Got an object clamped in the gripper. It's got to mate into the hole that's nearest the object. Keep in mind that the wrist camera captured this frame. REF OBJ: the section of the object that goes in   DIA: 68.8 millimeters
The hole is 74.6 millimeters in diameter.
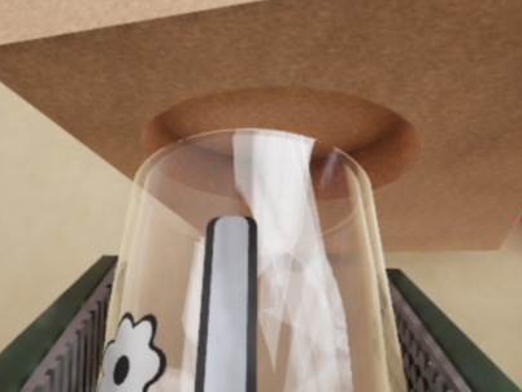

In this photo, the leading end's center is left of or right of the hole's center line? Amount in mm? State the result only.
left, 7.2 mm

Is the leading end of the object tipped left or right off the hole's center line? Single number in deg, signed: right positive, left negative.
-1

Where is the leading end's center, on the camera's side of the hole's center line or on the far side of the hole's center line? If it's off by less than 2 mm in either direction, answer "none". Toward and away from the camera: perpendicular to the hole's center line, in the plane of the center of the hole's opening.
far side

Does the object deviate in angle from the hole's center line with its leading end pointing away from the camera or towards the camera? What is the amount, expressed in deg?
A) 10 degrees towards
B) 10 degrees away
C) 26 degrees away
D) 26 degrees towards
B
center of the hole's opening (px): (277, 158)
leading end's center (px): (251, 197)
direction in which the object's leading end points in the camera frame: [0.03, -0.73, 0.69]
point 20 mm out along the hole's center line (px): (277, 232)
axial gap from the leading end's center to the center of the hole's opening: 6.2 mm
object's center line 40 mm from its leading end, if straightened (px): (245, 355)
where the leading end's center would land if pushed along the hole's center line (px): (252, 177)
